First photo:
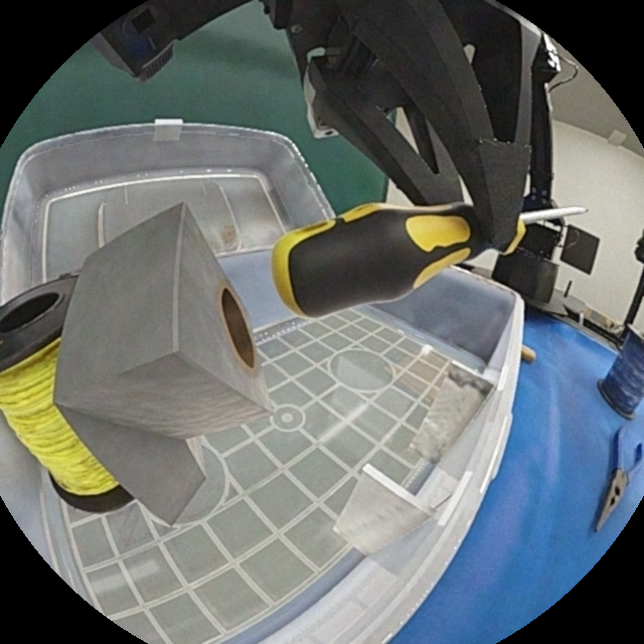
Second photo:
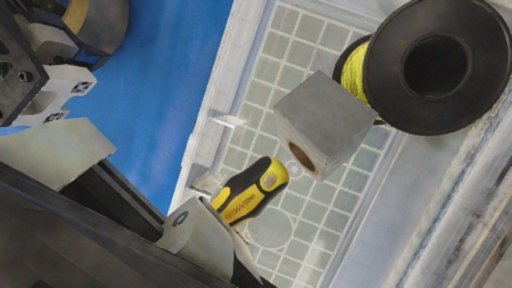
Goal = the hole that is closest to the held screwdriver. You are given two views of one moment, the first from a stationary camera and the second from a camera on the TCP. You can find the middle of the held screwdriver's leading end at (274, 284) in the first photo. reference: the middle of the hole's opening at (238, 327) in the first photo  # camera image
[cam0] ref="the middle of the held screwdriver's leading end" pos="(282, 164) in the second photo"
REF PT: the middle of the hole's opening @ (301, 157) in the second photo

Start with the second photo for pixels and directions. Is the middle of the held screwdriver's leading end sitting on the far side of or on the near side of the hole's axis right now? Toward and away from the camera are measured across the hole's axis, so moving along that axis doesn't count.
Near side

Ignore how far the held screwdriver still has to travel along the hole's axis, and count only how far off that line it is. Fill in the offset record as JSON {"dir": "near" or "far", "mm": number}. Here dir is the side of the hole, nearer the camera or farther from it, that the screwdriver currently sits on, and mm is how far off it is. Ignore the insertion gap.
{"dir": "near", "mm": 13.5}
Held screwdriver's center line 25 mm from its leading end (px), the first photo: (361, 257)
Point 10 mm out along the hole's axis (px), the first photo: (268, 317)
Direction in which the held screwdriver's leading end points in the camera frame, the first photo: [-0.94, 0.32, -0.09]
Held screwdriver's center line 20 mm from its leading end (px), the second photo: (258, 185)
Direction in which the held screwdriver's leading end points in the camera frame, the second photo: [0.77, -0.62, 0.13]
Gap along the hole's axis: 15.6 mm
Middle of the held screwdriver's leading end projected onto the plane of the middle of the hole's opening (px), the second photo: (301, 149)
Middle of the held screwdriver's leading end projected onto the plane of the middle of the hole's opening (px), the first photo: (220, 303)

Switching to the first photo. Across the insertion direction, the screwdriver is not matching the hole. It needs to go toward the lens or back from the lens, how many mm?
Back from the lens, 11.3 mm.
